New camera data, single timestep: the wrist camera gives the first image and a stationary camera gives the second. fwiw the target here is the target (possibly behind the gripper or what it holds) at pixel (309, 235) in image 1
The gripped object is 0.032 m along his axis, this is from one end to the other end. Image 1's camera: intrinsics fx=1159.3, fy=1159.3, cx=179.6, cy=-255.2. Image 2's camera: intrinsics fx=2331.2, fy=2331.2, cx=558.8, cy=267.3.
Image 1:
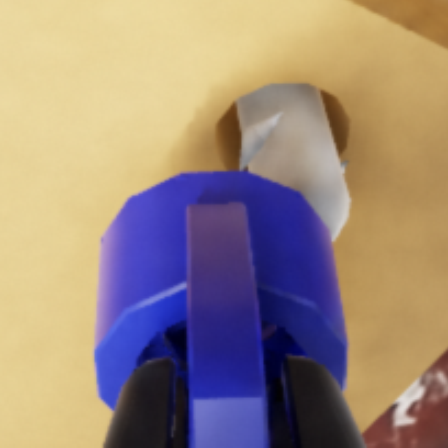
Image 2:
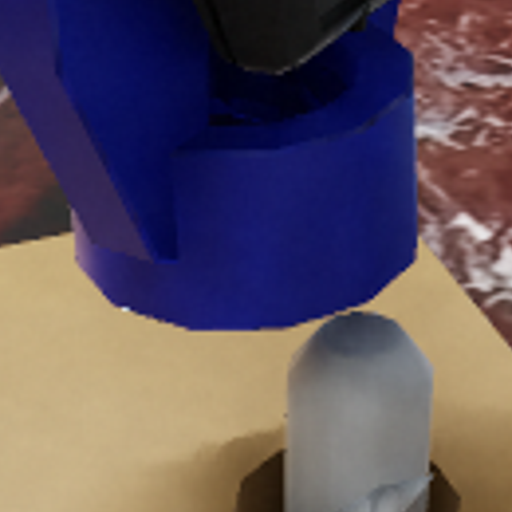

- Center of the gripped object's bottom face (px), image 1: [215, 251]
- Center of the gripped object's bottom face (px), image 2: [251, 246]
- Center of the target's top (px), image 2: [361, 332]
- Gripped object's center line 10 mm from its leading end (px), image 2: [241, 105]
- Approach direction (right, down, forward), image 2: [-0.07, 0.83, 0.55]
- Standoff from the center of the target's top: 2.1 mm
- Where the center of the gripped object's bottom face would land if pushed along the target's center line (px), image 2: [251, 274]
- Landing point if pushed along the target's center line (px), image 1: [213, 233]
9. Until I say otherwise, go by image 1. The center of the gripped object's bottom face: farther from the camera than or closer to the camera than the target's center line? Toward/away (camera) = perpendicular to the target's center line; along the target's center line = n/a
Closer
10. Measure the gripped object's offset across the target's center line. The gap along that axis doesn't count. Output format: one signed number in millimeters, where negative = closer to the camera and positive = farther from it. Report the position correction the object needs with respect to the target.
2.7
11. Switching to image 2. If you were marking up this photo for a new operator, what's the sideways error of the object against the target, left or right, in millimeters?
Left, 6.9 mm
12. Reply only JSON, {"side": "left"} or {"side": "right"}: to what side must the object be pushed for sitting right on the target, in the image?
{"side": "right"}
